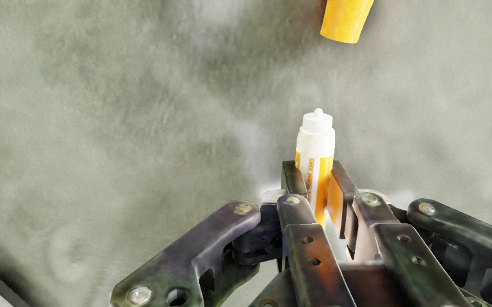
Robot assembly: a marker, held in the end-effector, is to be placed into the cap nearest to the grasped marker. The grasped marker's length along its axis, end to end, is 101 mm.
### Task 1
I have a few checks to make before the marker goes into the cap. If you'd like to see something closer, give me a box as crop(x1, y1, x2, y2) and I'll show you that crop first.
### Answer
crop(200, 0, 430, 230)
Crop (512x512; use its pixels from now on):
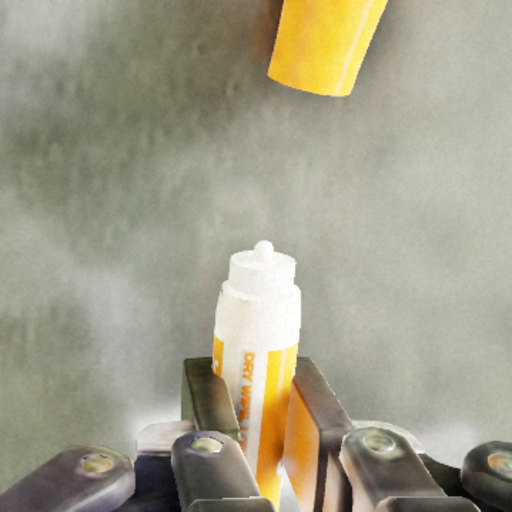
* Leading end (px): (264, 240)
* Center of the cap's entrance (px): (308, 83)
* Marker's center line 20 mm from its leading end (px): (256, 333)
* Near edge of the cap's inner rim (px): (306, 90)
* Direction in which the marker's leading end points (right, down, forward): [0.00, -0.91, -0.41]
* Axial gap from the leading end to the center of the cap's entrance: 29.1 mm
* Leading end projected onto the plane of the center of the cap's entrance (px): (310, 91)
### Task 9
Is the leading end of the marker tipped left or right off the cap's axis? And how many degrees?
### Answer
11.4 degrees left
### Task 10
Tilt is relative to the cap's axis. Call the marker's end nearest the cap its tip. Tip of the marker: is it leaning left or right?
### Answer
Left.
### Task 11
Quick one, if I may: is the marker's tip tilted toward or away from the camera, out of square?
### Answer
Away
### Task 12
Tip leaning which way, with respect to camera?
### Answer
Away from the camera.
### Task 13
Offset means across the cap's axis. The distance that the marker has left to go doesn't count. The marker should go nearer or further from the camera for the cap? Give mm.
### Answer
Further, 7.3 mm.
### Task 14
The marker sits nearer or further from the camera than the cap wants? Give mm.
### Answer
Nearer, 7.3 mm.
